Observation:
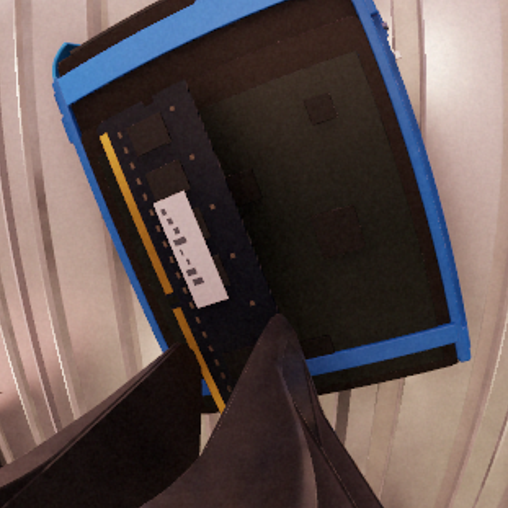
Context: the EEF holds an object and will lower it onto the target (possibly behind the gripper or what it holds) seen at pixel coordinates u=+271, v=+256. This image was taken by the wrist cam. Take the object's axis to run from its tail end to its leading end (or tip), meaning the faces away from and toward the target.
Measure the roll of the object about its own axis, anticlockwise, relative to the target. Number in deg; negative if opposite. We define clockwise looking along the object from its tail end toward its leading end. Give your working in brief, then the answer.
Across its leading end, its midline runs from (140, 103) to (301, 482)
Matched to the target, that would run from (147, 100) to (294, 483)
So it's rolled about 2° anticlockwise
So: 2
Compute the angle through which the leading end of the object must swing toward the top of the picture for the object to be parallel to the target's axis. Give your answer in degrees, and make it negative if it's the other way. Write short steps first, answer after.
Leading end at (228, 316)
10 mm back along its center line: (220, 329)
If it were straight, that would be at (219, 331)
The difference has a component of 1.8 px toward the top of the picture
At about 3.21 px/mm, that's 1.8 / 3.21 = 0.6 mm
Its tail end leans asin(0.6 / 10) = 3° that way, so its leading end points toward the bottom of the picture
So: 3
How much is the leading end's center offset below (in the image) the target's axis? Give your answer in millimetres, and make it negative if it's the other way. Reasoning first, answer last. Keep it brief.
Leading end at (228, 316), target at (271, 256)
Gap along the axis ≈ 19.2 mm
Pushed straight on, it lands at (244, 291)
Its miss has a component of 37.2 px toward the bottom of the picture
Scale that way ≈ 2.88 px/mm
Offset = 37.2 / 2.88 = 12.9 mm
So: 12.9
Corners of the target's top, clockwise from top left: (83, 162), (374, 42), (461, 357), (193, 411)
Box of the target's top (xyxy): [83, 42, 461, 411]
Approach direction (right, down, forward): [0.26, -0.33, 0.91]
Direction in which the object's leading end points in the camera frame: [0.23, -0.28, 0.93]
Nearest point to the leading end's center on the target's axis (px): (258, 277)
